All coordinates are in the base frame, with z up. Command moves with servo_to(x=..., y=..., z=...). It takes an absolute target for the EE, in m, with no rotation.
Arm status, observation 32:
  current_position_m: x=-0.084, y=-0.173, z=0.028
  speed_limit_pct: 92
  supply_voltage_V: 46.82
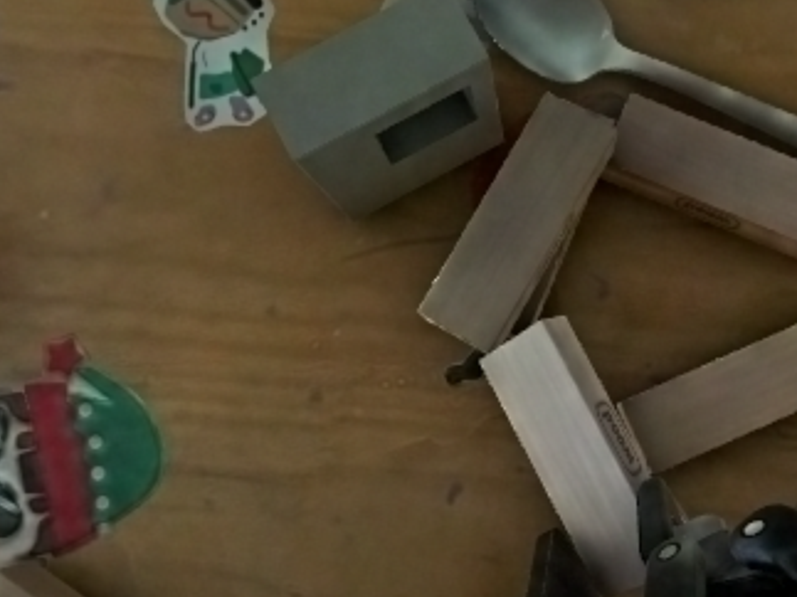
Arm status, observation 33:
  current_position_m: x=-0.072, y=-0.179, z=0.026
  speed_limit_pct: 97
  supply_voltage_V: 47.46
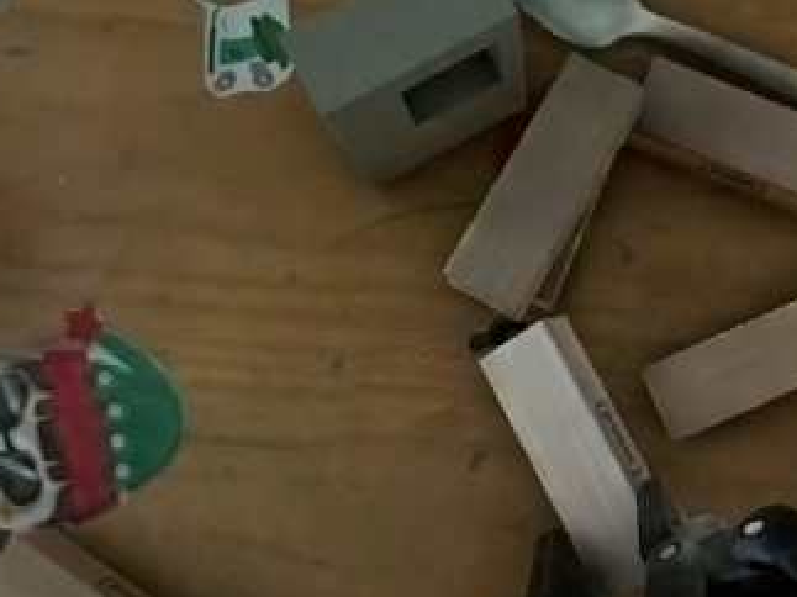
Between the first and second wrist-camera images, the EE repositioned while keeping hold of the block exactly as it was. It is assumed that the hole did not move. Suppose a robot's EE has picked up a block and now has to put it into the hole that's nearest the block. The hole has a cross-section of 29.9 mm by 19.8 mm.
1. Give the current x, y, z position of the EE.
x=-0.072, y=-0.179, z=0.026
